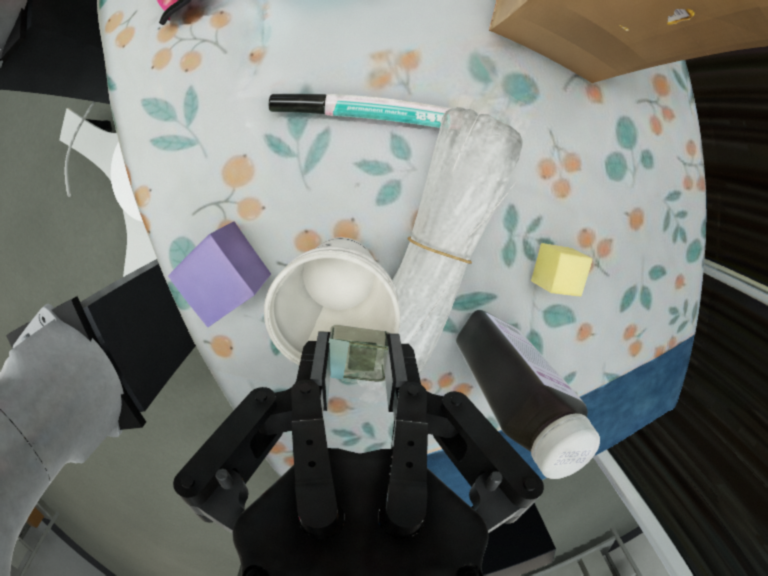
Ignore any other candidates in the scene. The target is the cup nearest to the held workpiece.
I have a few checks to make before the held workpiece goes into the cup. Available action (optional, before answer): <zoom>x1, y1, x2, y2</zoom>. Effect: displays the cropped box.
<zoom>150, 210, 460, 520</zoom>
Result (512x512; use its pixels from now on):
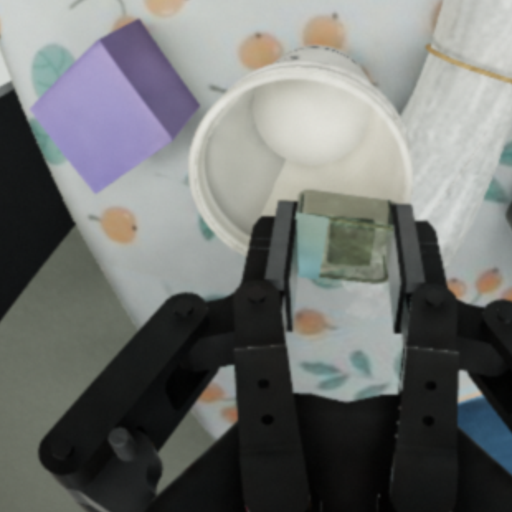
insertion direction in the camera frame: [-0.07, -0.33, 0.94]
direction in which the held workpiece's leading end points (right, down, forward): [-0.05, -0.49, 0.87]
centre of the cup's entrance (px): (300, 182)
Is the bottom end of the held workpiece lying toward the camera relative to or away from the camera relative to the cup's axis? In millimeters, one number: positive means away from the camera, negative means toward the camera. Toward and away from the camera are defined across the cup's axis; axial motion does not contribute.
12
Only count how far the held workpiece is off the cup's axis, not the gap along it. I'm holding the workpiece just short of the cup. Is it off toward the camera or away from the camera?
It's off away from the camera.
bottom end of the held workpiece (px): (344, 224)
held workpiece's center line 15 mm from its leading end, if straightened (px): (345, 247)
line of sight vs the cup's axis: 25°
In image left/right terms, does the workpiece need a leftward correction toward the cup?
Yes
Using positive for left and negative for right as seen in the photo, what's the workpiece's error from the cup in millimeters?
-16 mm
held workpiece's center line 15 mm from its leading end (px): (344, 253)
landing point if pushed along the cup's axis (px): (344, 217)
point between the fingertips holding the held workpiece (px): (344, 236)
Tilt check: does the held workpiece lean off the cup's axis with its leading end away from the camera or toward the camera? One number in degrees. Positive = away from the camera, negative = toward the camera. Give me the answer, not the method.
-10
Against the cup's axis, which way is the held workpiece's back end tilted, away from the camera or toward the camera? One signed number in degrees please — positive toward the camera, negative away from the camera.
-10
